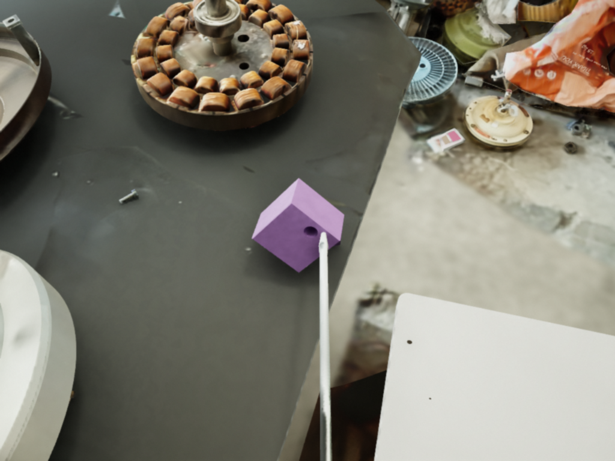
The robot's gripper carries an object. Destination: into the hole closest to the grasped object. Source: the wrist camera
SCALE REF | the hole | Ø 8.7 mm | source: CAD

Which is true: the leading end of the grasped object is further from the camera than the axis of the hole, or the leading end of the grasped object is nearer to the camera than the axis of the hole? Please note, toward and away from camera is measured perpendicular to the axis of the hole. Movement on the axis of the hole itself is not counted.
nearer

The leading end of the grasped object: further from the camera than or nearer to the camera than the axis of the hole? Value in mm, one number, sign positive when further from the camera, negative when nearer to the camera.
-1.6

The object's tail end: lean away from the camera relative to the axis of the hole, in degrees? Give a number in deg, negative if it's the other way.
-2

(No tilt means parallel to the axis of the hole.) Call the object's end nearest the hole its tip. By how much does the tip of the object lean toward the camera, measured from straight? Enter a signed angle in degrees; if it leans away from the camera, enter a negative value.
-2°

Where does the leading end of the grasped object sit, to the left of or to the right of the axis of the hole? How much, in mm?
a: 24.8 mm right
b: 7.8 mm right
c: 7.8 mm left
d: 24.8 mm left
b

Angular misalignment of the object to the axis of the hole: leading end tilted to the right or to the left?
left

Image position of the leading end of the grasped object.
(323, 234)

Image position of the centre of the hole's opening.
(310, 232)

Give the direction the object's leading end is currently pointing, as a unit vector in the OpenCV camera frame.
[0.02, -0.61, 0.79]

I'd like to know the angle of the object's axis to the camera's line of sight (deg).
38

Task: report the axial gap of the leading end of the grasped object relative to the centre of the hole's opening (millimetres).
1.2

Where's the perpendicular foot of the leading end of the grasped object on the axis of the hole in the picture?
(310, 233)

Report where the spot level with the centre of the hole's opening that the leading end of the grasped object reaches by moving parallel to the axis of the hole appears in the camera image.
(323, 232)
